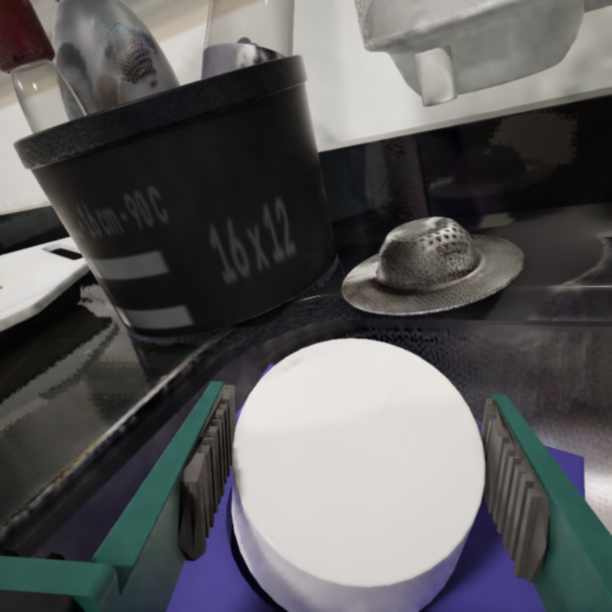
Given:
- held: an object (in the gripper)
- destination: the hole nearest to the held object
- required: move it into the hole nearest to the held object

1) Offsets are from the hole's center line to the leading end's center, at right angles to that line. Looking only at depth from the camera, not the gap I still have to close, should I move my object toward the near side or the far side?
Toward the far side.
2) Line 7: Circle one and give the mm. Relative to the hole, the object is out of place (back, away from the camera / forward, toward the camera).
Forward, toward the camera, 4.8 mm
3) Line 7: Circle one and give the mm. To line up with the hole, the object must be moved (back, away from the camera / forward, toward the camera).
Back, away from the camera, 4.8 mm
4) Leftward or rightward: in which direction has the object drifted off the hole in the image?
Rightward
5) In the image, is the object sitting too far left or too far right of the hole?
Right
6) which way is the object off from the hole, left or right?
right
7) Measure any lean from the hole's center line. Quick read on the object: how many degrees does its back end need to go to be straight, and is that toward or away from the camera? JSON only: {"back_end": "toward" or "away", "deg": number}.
{"back_end": "away", "deg": 16}
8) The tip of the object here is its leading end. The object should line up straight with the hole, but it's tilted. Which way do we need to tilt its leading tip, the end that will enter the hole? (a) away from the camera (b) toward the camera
b
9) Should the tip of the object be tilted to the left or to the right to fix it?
The tip should be tilted to the right.
